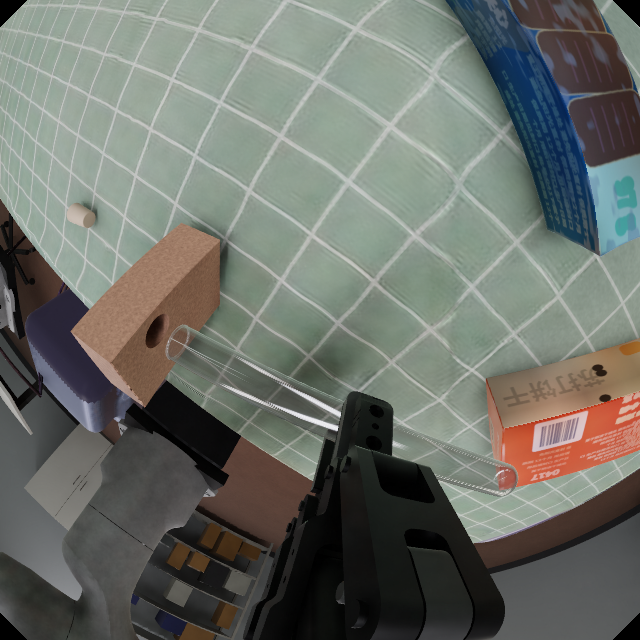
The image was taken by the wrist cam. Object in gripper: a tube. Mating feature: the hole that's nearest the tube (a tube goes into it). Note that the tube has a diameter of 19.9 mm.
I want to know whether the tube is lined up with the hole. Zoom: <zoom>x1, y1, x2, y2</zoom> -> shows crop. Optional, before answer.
<zoom>130, 260, 310, 440</zoom>
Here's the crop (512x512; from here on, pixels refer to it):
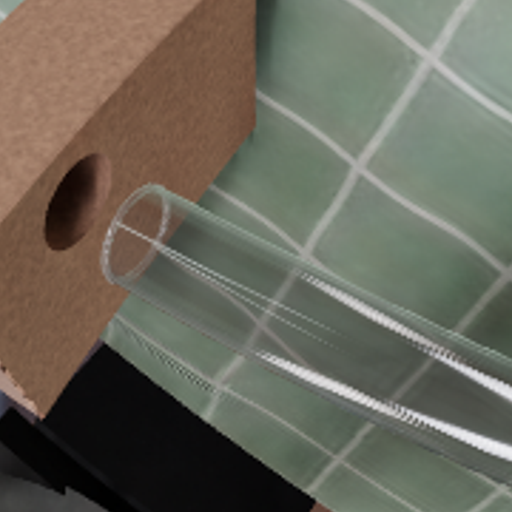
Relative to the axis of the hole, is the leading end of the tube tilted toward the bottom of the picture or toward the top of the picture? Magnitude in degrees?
1° down
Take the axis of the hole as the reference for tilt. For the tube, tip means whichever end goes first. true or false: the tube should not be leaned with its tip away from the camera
true
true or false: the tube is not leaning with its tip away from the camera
false
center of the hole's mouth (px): [78, 202]
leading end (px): [133, 232]
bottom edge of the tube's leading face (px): [108, 281]
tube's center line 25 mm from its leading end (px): [247, 294]
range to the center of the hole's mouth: 16.5 cm
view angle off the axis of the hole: 62°
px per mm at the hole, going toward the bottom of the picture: 5.3
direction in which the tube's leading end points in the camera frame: [-0.91, -0.40, 0.08]
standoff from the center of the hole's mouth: 13.8 mm
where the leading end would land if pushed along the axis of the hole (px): [76, 198]
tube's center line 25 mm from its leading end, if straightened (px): [248, 298]
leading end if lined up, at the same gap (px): [135, 236]
